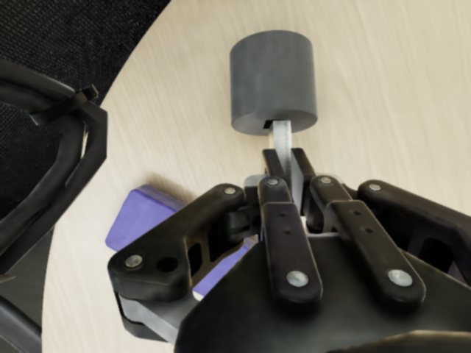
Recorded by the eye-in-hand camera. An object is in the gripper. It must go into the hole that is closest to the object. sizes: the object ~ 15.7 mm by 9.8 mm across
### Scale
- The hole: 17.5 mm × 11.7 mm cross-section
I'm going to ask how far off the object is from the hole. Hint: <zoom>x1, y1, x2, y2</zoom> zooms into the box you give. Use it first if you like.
<zoom>250, 90, 350, 190</zoom>
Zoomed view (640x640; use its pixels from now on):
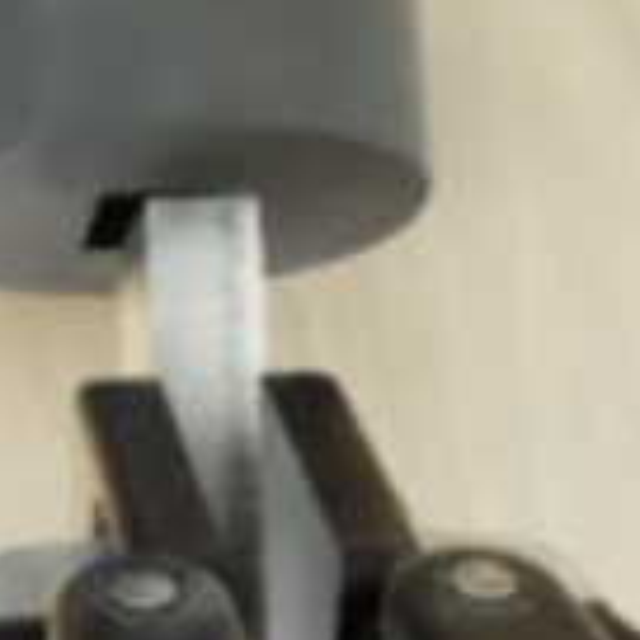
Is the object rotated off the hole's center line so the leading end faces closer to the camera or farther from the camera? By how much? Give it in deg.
0 degrees
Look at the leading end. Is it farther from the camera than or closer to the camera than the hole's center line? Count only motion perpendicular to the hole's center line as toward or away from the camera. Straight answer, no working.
Closer
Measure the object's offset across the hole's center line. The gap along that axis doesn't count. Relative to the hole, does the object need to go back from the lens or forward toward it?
Back from the lens, 7.9 mm.
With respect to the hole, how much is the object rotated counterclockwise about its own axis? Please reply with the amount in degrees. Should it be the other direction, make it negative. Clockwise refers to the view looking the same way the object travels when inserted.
-1
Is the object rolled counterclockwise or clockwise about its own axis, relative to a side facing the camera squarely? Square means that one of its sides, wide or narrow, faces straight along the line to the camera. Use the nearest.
Clockwise
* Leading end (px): (184, 221)
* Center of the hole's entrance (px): (151, 222)
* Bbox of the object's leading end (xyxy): [117, 192, 257, 248]
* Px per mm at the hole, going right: 10.6
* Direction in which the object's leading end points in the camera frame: [-0.02, -0.99, 0.15]
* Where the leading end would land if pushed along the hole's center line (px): (183, 192)
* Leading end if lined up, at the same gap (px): (153, 249)
